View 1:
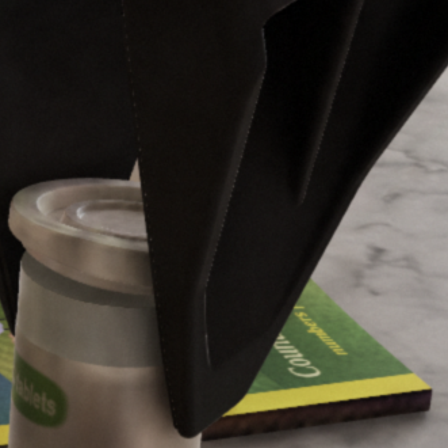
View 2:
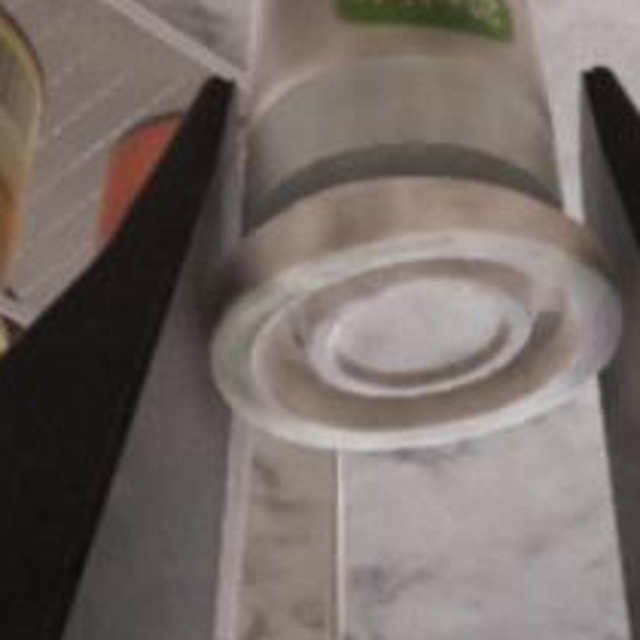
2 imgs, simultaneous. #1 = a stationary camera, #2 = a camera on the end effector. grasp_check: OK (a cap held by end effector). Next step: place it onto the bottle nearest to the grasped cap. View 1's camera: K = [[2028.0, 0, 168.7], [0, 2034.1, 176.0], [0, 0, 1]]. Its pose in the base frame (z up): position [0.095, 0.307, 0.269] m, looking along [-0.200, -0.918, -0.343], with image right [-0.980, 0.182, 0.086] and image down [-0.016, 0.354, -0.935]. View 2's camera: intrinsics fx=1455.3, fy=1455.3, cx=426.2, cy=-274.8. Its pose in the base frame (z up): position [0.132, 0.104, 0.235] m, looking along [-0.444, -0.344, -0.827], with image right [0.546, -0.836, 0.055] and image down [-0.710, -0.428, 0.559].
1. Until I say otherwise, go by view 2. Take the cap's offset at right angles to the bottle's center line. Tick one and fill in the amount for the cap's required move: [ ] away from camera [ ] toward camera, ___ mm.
Toward camera, 2.1 mm
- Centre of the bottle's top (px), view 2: [404, 251]
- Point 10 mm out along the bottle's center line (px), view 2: [410, 360]
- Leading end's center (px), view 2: [412, 277]
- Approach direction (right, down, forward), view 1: [-0.09, 0.94, 0.34]
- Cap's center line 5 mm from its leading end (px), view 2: [414, 332]
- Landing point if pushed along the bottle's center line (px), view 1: [126, 262]
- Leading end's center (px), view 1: [127, 255]
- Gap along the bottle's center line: 1.1 mm
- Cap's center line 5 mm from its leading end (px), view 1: [131, 222]
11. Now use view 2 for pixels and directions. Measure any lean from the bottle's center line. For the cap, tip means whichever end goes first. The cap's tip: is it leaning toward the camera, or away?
toward
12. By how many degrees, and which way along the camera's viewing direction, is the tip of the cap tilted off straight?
3° toward the camera
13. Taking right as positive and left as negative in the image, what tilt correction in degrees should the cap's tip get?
-2°
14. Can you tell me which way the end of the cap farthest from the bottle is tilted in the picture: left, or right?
Left
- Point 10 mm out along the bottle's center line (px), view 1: [124, 201]
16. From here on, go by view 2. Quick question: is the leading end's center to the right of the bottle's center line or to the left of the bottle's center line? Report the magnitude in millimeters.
0.6 mm right
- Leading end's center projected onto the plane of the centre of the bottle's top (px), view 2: [412, 266]
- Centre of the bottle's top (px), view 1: [118, 266]
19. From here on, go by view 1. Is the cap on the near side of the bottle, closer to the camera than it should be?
No
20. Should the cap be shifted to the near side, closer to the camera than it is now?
Yes
